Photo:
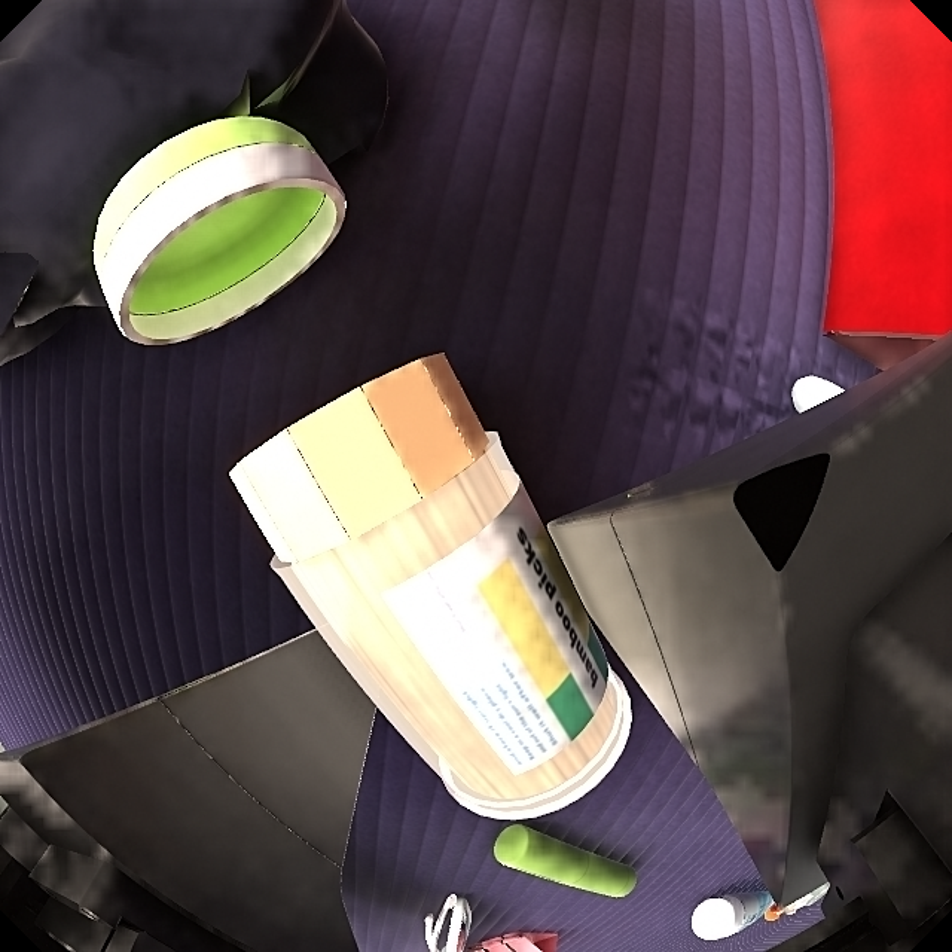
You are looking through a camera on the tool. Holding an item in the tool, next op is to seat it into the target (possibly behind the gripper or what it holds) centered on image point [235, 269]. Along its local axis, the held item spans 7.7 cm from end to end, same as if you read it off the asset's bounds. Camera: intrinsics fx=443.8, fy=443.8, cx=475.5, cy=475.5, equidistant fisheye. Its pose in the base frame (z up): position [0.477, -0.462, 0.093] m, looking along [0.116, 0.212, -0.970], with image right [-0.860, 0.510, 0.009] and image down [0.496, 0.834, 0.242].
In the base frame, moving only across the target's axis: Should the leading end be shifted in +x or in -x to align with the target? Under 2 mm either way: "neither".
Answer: +x
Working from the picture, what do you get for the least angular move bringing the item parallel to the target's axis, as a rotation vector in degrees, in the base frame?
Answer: [-1, 0, 3]
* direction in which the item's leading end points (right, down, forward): [-0.46, -0.86, -0.21]
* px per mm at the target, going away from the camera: 2.4
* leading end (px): x=335, y=412
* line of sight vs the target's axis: 64°
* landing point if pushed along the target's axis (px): x=245, y=258
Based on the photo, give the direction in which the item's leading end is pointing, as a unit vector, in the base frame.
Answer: [-0.06, -1.00, -0.01]
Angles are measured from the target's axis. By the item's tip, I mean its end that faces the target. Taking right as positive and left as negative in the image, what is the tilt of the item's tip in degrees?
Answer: 3°
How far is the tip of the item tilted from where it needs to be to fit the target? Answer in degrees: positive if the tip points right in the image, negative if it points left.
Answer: +3°
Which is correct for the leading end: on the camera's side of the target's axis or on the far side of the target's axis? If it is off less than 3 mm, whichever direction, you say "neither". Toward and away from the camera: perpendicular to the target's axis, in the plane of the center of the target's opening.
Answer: neither
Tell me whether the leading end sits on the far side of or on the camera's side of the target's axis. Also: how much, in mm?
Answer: camera's side, 1.7 mm
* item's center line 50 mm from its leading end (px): x=477, y=651
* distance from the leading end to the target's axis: 3.0 mm
